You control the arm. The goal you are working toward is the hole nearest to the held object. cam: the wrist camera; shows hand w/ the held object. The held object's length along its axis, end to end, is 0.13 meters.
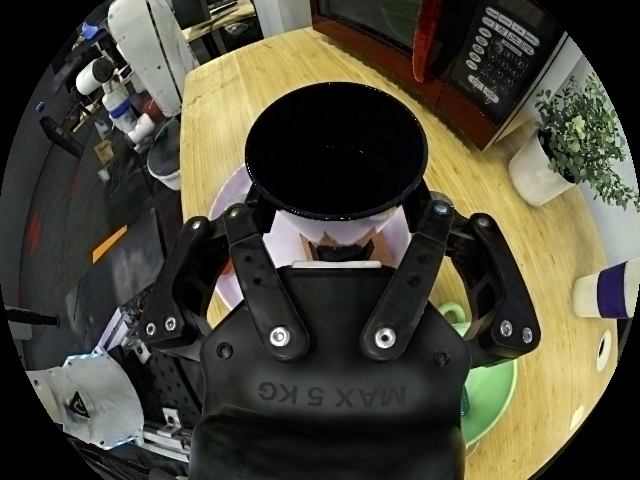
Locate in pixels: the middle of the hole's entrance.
(341, 245)

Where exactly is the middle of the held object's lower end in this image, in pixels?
(340, 231)

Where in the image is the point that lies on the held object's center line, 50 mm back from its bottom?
(339, 209)

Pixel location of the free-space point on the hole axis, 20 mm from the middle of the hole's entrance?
(341, 240)

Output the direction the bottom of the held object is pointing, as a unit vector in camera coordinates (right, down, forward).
[0.10, 0.27, 0.96]

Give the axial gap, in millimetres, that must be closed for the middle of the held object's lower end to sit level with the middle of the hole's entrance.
Can't tell exactly when looking along the axis: roughly 20 to 44 mm. A side view would settle it.

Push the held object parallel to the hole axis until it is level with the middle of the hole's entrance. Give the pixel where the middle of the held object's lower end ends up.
(340, 238)

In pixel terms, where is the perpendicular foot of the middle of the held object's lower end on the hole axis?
(341, 238)

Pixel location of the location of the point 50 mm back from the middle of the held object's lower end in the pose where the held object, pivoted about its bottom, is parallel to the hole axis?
(339, 210)

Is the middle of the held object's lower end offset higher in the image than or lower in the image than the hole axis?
higher

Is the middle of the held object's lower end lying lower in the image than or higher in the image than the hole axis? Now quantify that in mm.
higher, 7 mm

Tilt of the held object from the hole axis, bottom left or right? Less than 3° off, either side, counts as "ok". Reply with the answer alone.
ok
